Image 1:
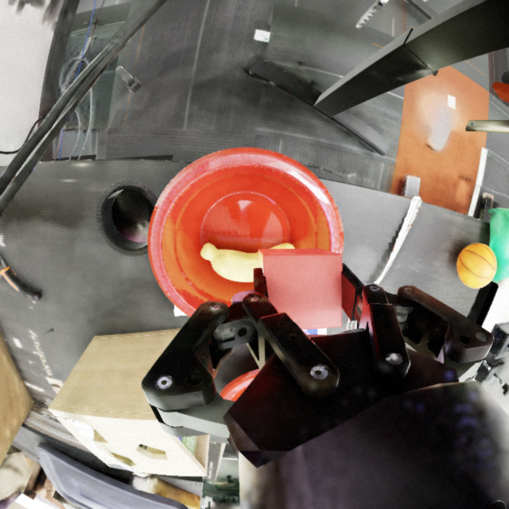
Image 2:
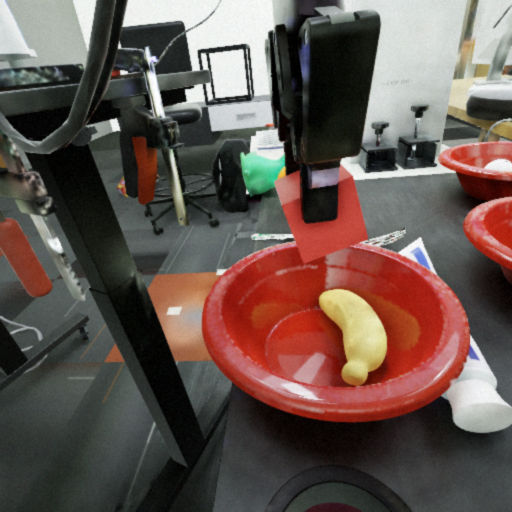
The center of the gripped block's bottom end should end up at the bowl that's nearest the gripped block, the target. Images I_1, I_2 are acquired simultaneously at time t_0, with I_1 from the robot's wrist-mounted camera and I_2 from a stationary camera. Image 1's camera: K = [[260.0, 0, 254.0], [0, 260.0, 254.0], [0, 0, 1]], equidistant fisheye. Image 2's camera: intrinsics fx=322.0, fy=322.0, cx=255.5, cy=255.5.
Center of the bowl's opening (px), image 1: [246, 255]
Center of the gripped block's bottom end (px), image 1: [290, 278]
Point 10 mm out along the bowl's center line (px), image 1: [246, 259]
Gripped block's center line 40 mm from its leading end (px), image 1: [301, 291]
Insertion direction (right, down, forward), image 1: [-0.05, -0.36, 0.93]
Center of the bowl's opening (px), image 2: [326, 296]
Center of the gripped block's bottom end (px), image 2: [327, 235]
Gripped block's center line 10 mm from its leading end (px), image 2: [324, 224]
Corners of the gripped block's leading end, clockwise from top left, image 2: [292, 231], [347, 211], [369, 241], [303, 263]
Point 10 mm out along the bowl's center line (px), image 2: [326, 284]
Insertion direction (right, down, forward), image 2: [0.10, 0.85, 0.51]
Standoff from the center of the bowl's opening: 29.7 mm
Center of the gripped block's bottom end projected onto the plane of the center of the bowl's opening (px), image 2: [326, 268]
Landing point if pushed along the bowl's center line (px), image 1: [285, 263]
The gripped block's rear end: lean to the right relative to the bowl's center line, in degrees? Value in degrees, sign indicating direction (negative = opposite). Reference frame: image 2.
-14
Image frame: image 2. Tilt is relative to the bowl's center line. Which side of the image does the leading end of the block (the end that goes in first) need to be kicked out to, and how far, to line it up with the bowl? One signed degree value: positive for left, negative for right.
14°
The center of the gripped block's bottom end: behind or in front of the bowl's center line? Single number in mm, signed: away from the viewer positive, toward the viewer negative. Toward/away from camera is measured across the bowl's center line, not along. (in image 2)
+35.0
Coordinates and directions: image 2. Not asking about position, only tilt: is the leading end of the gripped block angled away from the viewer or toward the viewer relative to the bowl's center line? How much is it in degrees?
Away, 4°
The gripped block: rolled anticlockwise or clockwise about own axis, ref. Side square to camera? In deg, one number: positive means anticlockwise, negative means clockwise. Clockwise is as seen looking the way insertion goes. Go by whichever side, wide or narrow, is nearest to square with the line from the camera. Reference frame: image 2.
+6
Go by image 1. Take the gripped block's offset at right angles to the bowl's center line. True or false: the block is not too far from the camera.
False
